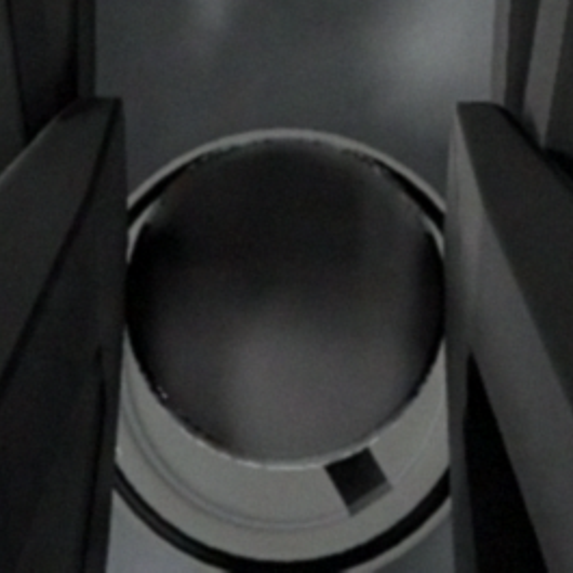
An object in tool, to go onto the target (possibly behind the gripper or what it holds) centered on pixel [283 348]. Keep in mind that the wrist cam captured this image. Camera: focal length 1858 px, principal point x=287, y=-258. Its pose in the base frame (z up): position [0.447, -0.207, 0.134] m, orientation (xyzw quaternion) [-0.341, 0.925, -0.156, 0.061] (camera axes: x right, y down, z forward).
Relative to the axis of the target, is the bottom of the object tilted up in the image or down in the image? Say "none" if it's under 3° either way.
down
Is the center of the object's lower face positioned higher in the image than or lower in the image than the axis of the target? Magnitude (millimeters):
2.8 mm higher
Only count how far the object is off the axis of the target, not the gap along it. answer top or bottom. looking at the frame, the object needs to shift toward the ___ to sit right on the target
bottom
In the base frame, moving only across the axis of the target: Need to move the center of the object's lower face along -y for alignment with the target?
no
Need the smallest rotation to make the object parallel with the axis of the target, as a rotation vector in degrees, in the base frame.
[-5, -3, 0]
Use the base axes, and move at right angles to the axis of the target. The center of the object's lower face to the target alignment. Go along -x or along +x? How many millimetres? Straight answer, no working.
1.7 mm -x
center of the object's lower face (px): x=285, y=300
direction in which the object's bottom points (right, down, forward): [-0.01, 0.41, 0.91]
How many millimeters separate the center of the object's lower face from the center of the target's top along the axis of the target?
Can't tell exactly from nearly end-on: probably 0 to 10 mm. A look from the side would help.
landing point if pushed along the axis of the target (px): x=285, y=302
